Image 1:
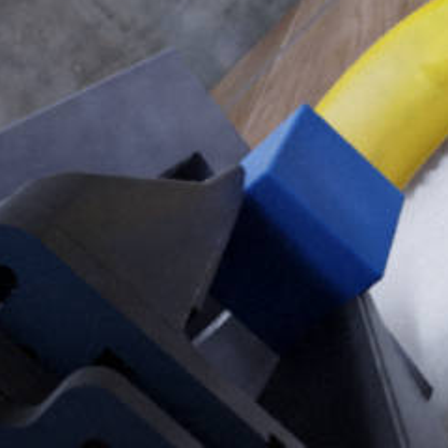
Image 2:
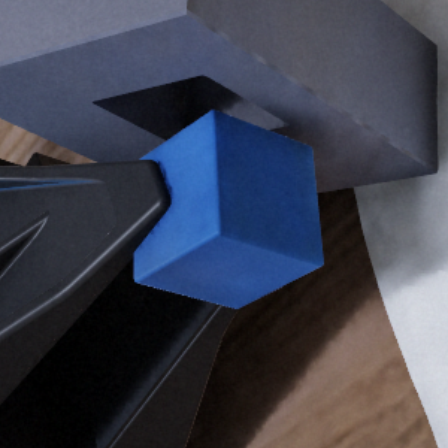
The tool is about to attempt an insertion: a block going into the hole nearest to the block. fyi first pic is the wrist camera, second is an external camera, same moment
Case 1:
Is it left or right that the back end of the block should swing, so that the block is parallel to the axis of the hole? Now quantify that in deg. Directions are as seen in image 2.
Left, 6°

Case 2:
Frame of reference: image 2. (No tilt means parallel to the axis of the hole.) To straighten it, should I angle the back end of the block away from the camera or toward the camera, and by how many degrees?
Away from the camera, 9 degrees

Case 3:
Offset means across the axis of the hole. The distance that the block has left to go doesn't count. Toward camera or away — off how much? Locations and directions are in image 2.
6 mm away from the camera.

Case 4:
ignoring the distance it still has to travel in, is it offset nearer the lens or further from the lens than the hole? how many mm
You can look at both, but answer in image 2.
further from the lens, 6 mm

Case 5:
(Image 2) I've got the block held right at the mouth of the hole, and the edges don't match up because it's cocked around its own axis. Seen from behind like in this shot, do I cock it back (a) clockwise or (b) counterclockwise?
a

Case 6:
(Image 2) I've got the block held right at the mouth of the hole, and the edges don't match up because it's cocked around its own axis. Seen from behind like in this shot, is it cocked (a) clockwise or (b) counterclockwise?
b

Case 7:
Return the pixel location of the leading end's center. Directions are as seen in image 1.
(247, 266)

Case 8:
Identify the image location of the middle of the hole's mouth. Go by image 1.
(196, 242)

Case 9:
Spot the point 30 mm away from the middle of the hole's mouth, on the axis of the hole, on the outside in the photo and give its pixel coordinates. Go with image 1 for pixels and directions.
(293, 163)

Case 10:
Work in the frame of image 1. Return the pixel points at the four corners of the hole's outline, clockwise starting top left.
(97, 214), (197, 150), (284, 266), (194, 348)

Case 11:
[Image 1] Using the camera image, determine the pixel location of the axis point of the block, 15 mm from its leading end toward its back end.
(301, 219)

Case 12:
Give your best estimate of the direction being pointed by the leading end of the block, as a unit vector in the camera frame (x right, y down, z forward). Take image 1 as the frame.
[-0.67, 0.65, 0.37]

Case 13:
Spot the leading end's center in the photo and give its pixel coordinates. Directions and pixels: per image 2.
(222, 153)

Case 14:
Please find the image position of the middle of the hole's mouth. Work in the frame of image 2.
(191, 113)

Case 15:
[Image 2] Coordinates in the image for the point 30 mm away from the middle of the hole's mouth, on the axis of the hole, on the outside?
(178, 264)

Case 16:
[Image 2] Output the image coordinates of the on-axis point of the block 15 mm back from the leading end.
(226, 222)

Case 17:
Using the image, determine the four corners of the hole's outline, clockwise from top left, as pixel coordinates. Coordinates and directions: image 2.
(90, 102), (204, 74), (290, 125), (180, 147)

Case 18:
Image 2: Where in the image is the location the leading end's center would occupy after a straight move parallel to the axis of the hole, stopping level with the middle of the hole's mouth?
(224, 128)

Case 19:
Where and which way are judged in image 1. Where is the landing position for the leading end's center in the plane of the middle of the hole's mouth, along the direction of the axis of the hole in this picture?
(230, 279)

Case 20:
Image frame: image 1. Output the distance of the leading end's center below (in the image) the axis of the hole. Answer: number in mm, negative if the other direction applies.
+9

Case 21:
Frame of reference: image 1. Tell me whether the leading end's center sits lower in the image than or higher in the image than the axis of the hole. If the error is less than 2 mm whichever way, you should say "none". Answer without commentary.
Lower
